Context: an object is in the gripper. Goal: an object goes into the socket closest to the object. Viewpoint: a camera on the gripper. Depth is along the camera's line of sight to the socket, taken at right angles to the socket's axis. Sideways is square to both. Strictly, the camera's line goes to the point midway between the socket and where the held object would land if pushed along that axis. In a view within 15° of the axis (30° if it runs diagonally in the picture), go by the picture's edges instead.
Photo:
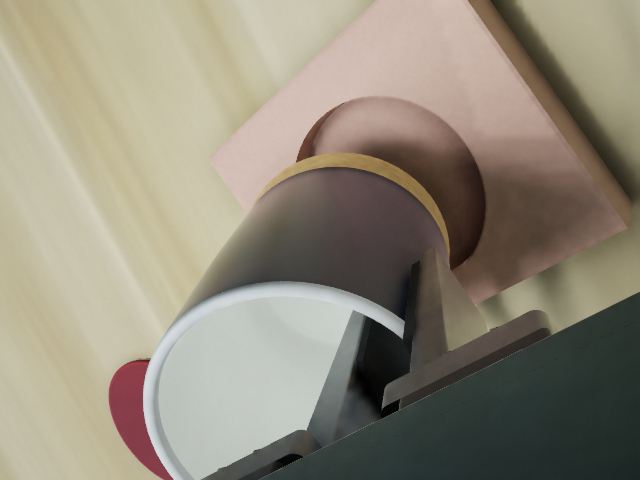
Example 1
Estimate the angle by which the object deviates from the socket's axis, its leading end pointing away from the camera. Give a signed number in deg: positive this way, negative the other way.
13.3

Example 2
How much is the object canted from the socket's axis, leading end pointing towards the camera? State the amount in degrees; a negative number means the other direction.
-13.3

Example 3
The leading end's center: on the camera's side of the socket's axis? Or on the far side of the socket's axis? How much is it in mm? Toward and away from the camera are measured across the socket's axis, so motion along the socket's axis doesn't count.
17 mm to the far side

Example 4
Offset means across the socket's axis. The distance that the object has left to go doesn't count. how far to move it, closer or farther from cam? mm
closer, 17 mm
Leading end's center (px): (345, 251)
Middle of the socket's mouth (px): (383, 199)
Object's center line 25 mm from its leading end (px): (337, 281)
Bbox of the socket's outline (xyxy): [293, 96, 484, 292]
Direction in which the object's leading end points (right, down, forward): [0.14, -0.40, 0.90]
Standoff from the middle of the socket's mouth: 17 mm
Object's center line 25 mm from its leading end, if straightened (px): (313, 278)
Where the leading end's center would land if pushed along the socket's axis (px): (363, 235)
